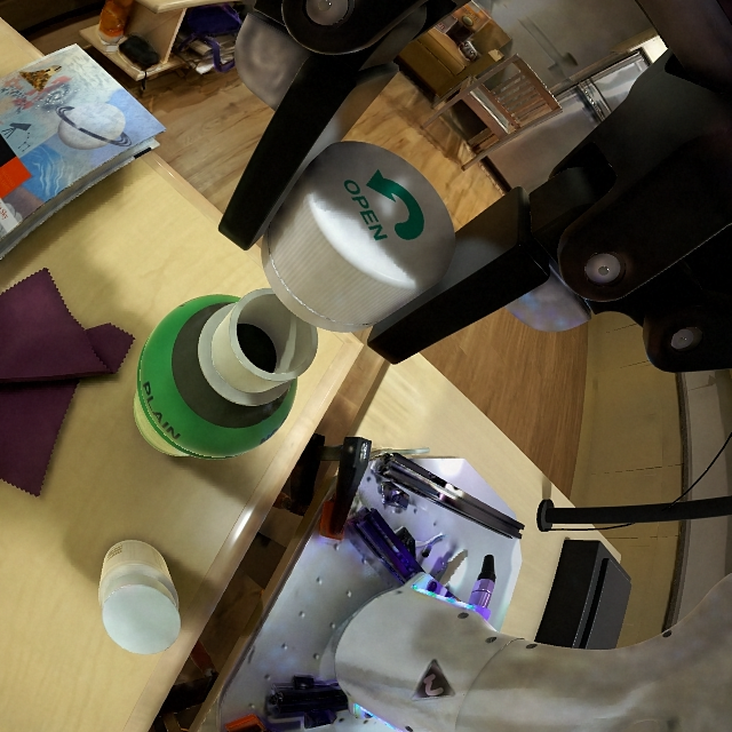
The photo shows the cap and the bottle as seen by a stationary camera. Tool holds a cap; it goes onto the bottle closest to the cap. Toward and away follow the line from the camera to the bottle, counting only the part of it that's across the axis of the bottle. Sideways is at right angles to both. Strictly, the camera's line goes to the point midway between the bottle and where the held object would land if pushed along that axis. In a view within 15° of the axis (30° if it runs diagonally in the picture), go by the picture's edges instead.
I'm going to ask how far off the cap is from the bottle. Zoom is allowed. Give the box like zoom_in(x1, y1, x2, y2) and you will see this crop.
zoom_in(180, 140, 470, 430)
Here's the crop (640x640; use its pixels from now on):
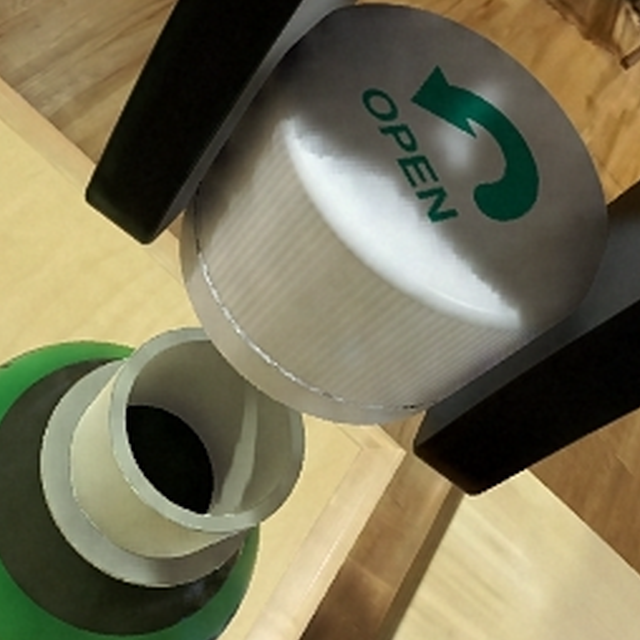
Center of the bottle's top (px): (212, 425)
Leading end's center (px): (338, 269)
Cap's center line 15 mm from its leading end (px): (425, 183)
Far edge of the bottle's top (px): (281, 368)
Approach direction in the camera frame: [-0.60, 0.21, 0.78]
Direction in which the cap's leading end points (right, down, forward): [-0.52, 0.23, 0.82]
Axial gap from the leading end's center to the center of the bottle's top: 26.9 mm
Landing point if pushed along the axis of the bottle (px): (220, 368)
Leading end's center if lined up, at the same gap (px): (332, 339)
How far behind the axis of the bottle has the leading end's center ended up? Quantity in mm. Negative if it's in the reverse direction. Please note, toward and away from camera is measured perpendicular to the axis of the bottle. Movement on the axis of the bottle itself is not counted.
+5.7
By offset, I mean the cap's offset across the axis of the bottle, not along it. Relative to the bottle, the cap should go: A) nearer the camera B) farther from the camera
A
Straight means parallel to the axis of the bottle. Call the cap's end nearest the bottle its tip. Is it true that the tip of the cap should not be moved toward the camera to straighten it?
No
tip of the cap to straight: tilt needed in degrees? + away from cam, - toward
-3°
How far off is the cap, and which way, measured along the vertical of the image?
4.8 mm toward the top
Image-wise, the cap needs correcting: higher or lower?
Lower
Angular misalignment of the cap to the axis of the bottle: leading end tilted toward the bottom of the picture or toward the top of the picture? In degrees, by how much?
Down, 4°
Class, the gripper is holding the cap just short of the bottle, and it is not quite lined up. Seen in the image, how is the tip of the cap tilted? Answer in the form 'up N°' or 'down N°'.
down 4°
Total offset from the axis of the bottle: 7.4 mm
